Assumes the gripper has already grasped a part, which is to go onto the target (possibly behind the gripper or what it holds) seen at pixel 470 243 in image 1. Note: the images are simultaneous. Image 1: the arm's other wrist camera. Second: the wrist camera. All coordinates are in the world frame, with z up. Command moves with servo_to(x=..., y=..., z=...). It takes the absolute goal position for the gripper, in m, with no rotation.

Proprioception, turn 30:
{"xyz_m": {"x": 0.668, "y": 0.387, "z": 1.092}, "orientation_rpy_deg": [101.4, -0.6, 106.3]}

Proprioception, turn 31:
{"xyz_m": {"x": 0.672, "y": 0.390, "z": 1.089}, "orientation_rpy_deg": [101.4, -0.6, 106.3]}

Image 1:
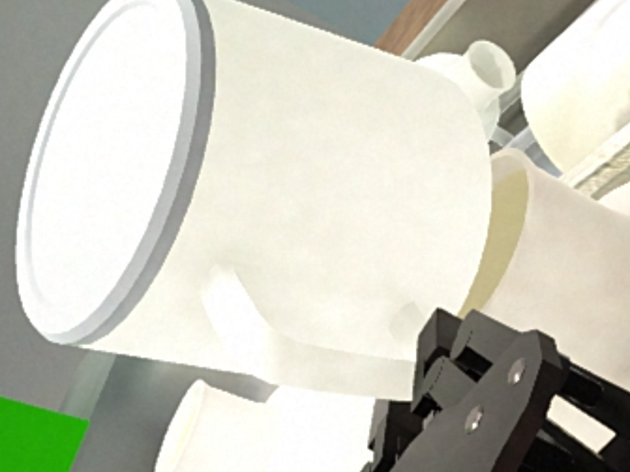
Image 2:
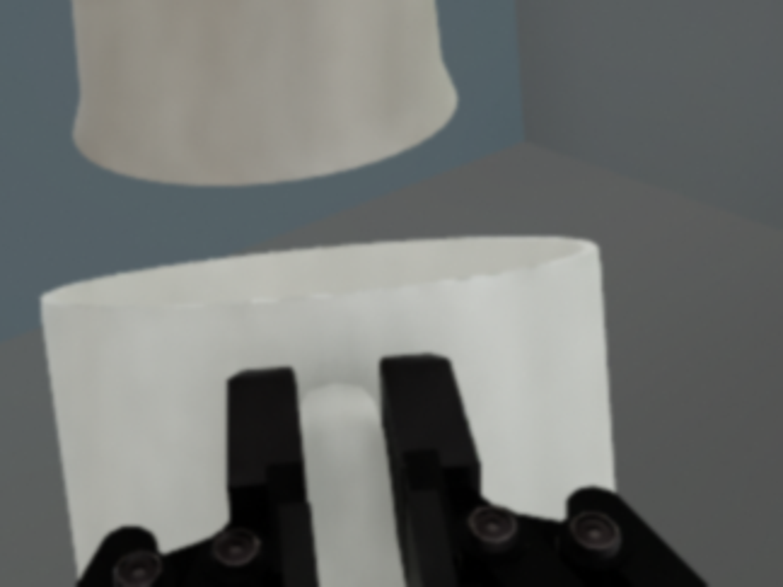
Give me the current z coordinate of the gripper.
1.089 m
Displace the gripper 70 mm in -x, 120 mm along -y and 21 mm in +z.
servo_to(x=0.602, y=0.270, z=1.110)
